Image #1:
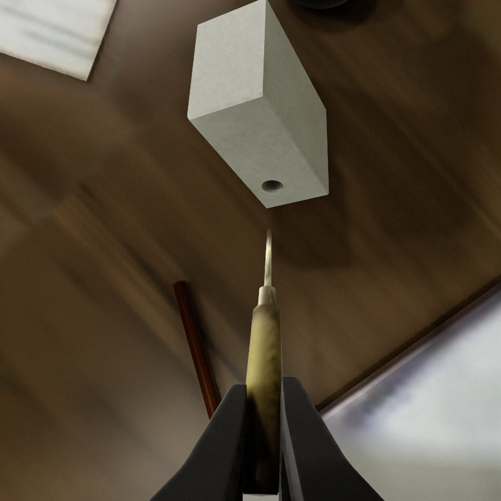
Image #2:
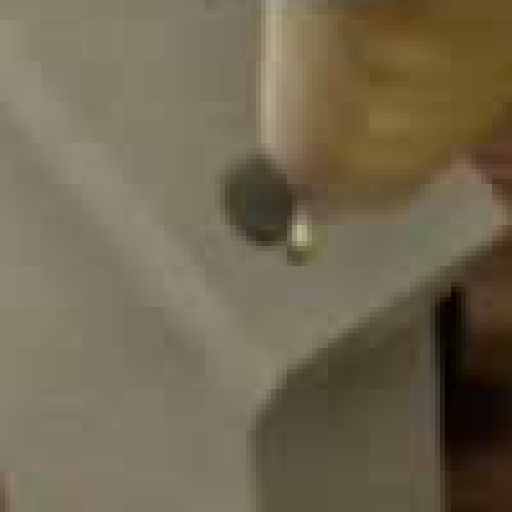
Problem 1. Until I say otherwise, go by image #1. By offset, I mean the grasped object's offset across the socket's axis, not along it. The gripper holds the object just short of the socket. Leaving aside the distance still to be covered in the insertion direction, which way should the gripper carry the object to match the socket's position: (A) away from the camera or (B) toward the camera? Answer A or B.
B
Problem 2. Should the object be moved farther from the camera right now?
No
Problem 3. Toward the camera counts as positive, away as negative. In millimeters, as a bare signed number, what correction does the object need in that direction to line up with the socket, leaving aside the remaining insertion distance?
5.5
